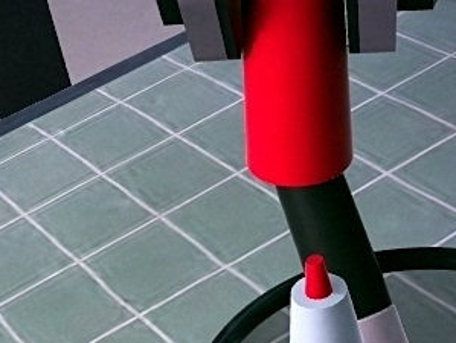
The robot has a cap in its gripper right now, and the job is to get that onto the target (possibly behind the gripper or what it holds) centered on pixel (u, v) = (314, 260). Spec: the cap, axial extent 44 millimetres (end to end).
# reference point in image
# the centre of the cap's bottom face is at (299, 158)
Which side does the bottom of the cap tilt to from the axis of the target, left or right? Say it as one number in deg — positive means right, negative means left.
-4.8
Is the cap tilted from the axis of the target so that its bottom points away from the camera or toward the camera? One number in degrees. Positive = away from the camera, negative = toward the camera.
-1.5
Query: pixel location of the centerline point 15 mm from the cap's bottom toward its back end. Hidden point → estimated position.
(295, 73)
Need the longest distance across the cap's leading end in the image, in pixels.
107
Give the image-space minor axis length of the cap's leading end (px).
55
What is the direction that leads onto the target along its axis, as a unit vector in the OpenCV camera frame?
[0.22, 0.72, 0.66]
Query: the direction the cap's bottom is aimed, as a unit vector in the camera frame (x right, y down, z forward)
[0.14, 0.75, 0.65]
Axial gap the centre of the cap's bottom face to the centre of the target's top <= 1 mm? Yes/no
no
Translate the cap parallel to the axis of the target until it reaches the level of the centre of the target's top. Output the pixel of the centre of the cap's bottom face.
(314, 260)
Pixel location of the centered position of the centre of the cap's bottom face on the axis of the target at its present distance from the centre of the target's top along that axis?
(299, 158)
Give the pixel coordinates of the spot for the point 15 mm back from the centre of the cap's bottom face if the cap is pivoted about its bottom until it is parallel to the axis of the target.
(287, 75)
